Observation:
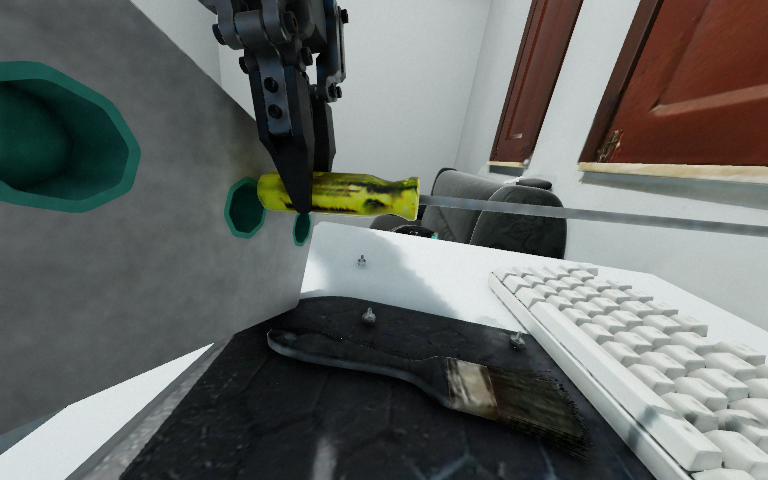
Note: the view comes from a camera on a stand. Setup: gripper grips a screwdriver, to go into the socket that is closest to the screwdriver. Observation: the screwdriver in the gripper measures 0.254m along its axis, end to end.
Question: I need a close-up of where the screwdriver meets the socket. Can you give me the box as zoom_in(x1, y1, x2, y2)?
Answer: zoom_in(200, 80, 410, 290)
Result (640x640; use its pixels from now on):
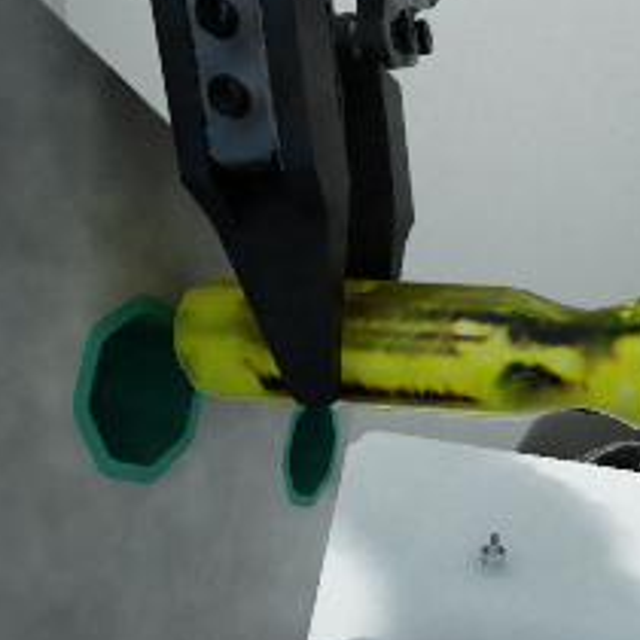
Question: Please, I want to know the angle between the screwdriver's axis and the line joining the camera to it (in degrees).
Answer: 56
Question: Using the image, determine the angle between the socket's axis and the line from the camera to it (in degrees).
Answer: 54
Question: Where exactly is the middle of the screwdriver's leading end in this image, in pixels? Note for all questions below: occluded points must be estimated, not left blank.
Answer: [199, 336]
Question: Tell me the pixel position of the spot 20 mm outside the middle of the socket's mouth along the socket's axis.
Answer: [256, 410]
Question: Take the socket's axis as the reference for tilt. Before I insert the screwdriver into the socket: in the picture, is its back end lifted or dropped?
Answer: Lifted
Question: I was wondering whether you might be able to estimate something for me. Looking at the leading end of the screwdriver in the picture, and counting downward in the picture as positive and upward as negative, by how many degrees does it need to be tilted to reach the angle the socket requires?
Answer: -4°
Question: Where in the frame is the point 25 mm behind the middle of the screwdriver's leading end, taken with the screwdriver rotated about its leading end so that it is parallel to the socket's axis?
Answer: [328, 357]
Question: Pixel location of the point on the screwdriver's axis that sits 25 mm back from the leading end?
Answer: [328, 346]
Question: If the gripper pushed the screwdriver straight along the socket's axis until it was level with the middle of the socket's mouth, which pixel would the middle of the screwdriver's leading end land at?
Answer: [185, 334]
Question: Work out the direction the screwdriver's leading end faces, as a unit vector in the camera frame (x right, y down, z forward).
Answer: [-0.99, -0.09, 0.11]
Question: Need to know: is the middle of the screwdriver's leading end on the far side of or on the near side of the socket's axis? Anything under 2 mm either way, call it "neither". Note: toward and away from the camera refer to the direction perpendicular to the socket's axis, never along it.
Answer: far side
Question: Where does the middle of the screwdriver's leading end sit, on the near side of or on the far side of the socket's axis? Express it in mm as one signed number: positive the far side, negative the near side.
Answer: 8.3
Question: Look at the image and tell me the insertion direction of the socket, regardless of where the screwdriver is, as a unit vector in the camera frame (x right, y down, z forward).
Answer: [-0.98, -0.17, 0.09]
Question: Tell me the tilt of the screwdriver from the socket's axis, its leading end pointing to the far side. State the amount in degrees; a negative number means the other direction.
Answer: 1
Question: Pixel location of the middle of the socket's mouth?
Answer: [147, 391]
